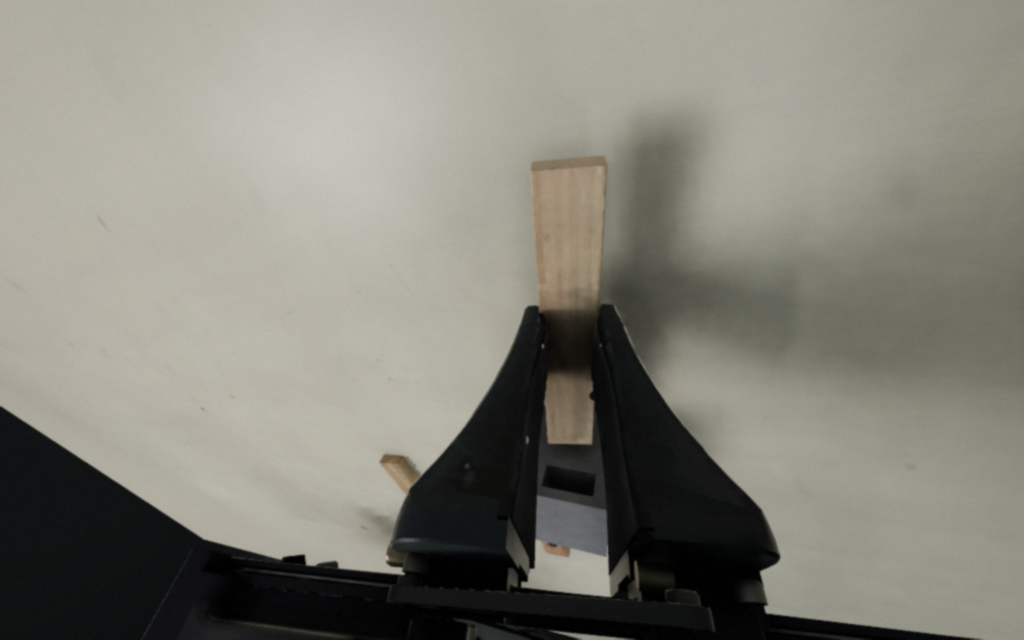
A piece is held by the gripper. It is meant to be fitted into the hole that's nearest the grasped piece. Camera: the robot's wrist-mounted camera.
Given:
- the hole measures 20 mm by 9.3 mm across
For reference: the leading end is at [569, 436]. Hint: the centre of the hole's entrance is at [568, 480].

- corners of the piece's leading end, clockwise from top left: [548, 429], [591, 429], [592, 445], [547, 444]
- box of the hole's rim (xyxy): [541, 464, 595, 496]
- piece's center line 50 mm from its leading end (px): [568, 346]
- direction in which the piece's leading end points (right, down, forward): [0.10, 0.79, 0.60]
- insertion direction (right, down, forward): [0.12, 0.79, 0.60]
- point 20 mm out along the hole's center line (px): [567, 450]
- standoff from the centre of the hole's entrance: 7.1 mm
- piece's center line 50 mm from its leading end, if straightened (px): [565, 346]
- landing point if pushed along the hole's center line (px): [570, 447]
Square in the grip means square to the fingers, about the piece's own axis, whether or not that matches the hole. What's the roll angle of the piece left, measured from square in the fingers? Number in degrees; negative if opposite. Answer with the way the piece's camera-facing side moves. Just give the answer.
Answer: -1
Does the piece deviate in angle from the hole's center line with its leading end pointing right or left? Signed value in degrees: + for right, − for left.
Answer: -1
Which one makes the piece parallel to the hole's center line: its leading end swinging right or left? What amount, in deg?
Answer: right, 1 degree
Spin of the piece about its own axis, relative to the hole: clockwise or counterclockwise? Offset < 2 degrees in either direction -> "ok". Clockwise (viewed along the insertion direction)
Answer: counterclockwise
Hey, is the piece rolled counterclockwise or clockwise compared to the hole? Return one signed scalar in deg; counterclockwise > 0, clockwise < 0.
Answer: 11
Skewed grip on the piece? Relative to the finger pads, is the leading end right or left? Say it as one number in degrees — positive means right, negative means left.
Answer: 1
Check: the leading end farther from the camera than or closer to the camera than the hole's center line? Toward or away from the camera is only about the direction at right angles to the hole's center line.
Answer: farther
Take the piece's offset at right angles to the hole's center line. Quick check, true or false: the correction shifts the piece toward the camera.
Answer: True
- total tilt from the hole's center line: 1 degree
